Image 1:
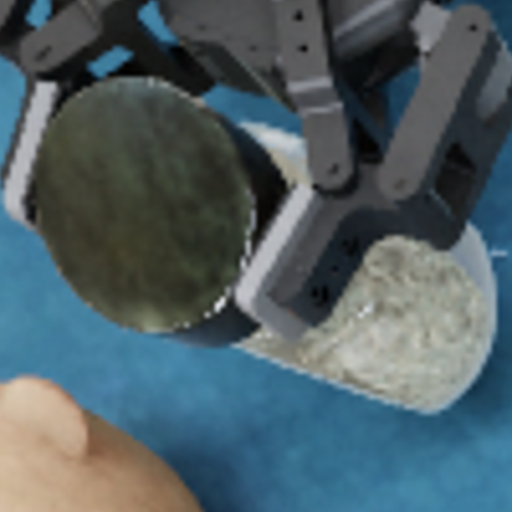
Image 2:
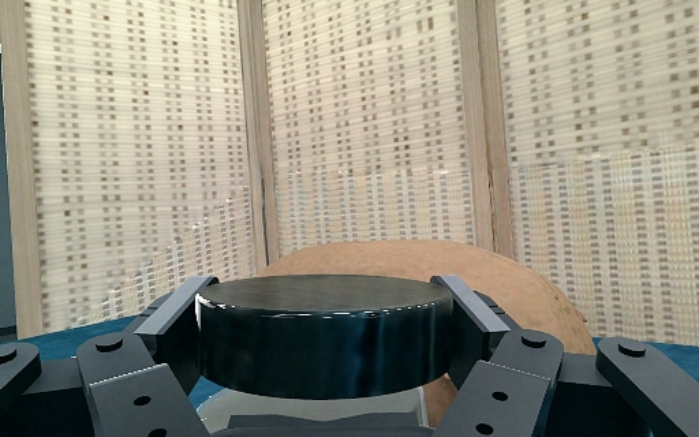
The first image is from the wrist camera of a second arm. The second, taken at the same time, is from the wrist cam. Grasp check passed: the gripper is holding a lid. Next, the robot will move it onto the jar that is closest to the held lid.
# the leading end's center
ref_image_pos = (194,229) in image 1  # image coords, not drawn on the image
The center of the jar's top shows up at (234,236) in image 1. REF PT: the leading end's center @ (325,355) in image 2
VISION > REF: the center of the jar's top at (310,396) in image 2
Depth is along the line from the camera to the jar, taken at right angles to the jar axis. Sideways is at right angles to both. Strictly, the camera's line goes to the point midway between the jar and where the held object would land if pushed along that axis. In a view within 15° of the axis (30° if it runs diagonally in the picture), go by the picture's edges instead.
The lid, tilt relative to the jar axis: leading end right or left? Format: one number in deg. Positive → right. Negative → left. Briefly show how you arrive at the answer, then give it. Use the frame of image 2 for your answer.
Leading end at (325,355)
10 mm back along its center line: (325,316)
If it were straight, that would be at (321,316)
The difference has a component of 3.6 px right
At about 3.86 px/mm, that's 3.6 / 3.86 = 0.9 mm
Its rear end leans asin(0.9 / 10) = 5° that way, so its leading end points left
Final answer: -5

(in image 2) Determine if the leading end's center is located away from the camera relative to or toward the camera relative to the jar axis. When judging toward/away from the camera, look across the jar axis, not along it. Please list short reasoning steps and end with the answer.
Image 2: leading end at (325,355), jar at (310,396)
Image 1: leading end at (194,229), jar at (234,236)
Let g be the gap along the axis, d the offset away from image 2's camera, and s the offset to the right in image 2
s ≈ 4.8 mm
In image 2 it looks 9.6 mm out along the axis: 0.95 g + 0.32 d - 0.01 s = 9.6
In image 1 it looks 2.9 mm across the axis (down is positive): 1.0 d + 0.08 s = 2.9
Solving: g = 9.3 mm, d = 2.5 mm
Final answer: away

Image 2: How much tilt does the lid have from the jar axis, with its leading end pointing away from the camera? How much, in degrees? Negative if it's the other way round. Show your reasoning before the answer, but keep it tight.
Leading end at (325,355)
10 mm back along its center line: (325,316)
If it were straight, that would be at (321,316)
The difference has a component of 0.1 px toward the camera
At about 0.74 px/mm, that's 0.1 / 0.74 = 0.1 mm
Its rear end leans asin(0.1 / 10) = 1° that way, so its leading end points away from the camera
Final answer: 1

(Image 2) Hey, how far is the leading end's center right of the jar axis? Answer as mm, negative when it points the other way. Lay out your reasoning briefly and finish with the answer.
Leading end at (325,355), jar at (310,396)
Gap along the axis ≈ 9.3 mm
Pushed straight on, it lands at (328,390)
Its miss has a component of 18.7 px right
Scale that way ≈ 3.91 px/mm
Offset = 18.7 / 3.91 = 4.8 mm
Final answer: 4.8

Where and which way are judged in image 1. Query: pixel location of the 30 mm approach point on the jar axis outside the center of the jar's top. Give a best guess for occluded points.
(156,202)

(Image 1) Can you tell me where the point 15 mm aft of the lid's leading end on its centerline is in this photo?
(149,210)

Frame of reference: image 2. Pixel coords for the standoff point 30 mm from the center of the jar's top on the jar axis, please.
(299,278)

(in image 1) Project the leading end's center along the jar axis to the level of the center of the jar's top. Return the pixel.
(216,239)

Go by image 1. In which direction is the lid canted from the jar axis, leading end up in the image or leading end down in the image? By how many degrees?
0°
